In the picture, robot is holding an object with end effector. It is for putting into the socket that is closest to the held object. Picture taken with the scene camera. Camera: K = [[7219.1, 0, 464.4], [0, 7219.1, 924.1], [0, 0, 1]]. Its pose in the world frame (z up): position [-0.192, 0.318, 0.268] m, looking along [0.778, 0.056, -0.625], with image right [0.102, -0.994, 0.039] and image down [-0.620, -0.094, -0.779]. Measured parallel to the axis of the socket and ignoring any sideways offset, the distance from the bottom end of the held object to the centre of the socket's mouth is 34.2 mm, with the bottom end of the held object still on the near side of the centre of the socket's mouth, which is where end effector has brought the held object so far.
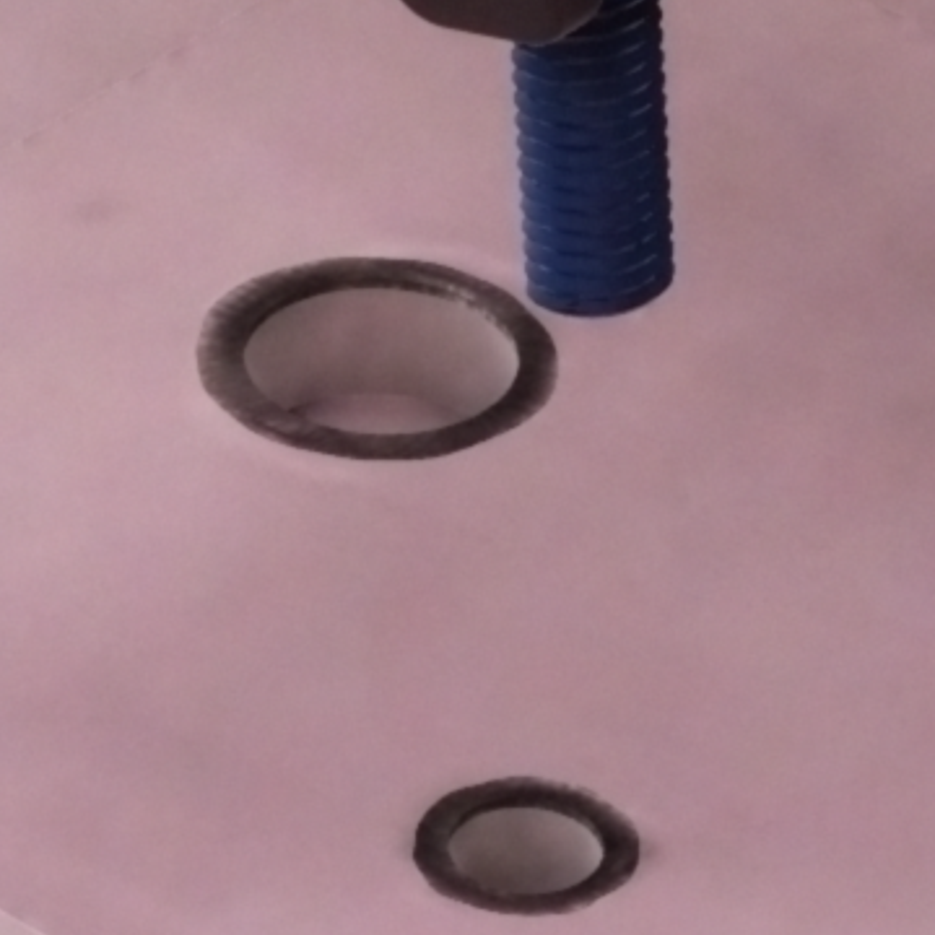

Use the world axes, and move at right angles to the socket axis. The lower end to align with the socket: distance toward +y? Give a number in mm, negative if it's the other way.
+2.0
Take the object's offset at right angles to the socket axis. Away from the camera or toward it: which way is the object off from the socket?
away
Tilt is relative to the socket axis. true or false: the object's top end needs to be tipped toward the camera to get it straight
true
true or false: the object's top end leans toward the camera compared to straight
false
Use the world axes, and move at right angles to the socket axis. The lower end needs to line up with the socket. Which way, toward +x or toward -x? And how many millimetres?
6.2 mm -x
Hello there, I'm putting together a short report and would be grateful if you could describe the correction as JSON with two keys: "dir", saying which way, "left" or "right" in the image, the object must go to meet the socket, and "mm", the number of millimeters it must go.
{"dir": "left", "mm": 2.4}
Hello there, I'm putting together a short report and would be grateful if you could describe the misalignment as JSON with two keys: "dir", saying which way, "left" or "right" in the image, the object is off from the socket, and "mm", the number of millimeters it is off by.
{"dir": "right", "mm": 2.4}
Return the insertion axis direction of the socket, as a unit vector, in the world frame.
[0.00, 0.00, -1.00]
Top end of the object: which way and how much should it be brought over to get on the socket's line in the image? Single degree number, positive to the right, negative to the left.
5.9°
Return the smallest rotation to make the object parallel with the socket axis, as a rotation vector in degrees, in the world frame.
[6, -5, 0]
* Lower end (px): (600, 285)
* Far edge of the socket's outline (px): (528, 797)
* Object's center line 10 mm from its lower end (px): (591, 121)
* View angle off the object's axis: 61.9°
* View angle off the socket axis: 51.9°
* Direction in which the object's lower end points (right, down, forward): [0.06, 0.84, 0.55]
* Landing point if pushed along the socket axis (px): (570, 782)
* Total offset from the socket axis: 6.5 mm
